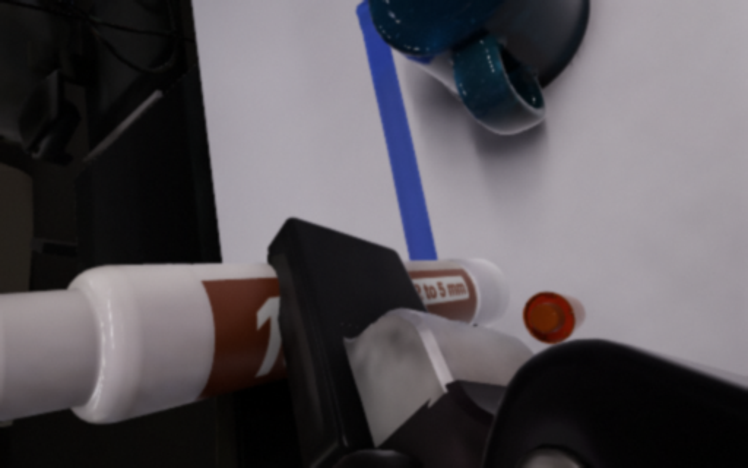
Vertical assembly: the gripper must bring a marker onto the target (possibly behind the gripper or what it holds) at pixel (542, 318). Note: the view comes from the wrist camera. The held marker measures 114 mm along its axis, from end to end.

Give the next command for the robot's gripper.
Move the marker 0.011 m down in the image and 0.005 m away from the camera. Then push it straight on.
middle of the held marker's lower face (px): x=477, y=292
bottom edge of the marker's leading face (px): x=484, y=327
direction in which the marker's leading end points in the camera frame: [0.64, 0.04, 0.77]
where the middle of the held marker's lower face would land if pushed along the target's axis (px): x=549, y=287
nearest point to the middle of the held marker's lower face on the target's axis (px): x=469, y=336
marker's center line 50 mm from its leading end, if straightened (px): x=350, y=303
